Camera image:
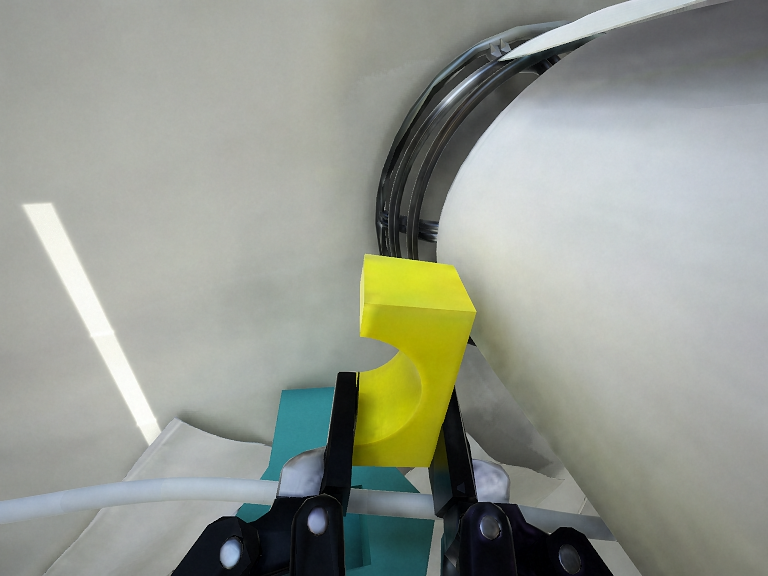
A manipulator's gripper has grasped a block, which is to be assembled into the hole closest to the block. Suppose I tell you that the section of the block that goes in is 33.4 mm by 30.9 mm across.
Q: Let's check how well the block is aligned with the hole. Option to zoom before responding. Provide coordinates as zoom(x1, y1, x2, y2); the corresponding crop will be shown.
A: zoom(190, 166, 600, 576)
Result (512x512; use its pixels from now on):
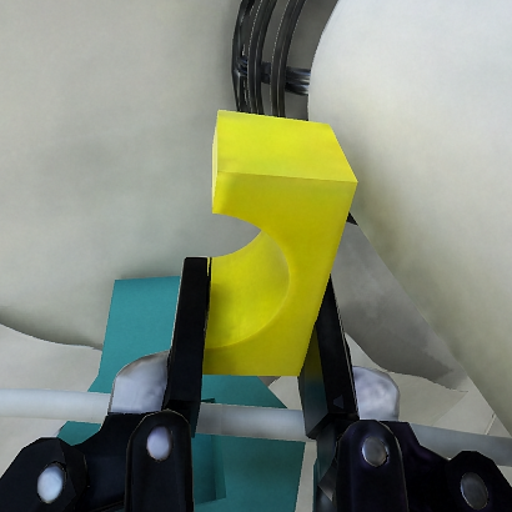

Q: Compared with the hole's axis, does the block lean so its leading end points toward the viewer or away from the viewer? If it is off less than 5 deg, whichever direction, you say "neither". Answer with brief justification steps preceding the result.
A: If it were straight, the block would be seen about 41° from end-on
It's seen about 42° from end-on
Its back end leans 42 - 41 = 1° away from the viewer, so its leading end points toward the viewer
Answer: neither

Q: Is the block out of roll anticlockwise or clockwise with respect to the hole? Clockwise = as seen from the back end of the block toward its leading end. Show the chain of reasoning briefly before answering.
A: Across its leading end, its midline runs from [195, 322] to [297, 328]
Matched to the hole, that would run from [196, 330] to [295, 320]
So it's rolled about 11° clockwise
Answer: Clockwise

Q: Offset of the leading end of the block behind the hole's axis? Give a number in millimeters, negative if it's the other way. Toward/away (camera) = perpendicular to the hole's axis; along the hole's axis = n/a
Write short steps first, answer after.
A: Leading end at [247, 325], hole at [180, 450]
Gap along the axis ≈ 65.1 mm
Pushed straight in, it lands at [221, 448]
Its miss has a component of 9.2 px away from the viewer
Scale that way ≈ 2.97 px/mm
Offset = 9.2 / 2.97 = 3.1 mm
Answer: 3.1

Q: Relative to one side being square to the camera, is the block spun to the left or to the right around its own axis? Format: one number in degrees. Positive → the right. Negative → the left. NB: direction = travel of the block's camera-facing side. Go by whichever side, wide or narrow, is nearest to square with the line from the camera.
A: 13
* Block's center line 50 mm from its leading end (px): [276, 183]
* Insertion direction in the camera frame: [-0.14, 0.88, 0.45]
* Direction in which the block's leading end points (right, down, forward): [-0.14, 0.88, 0.45]
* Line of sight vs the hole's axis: 27 deg
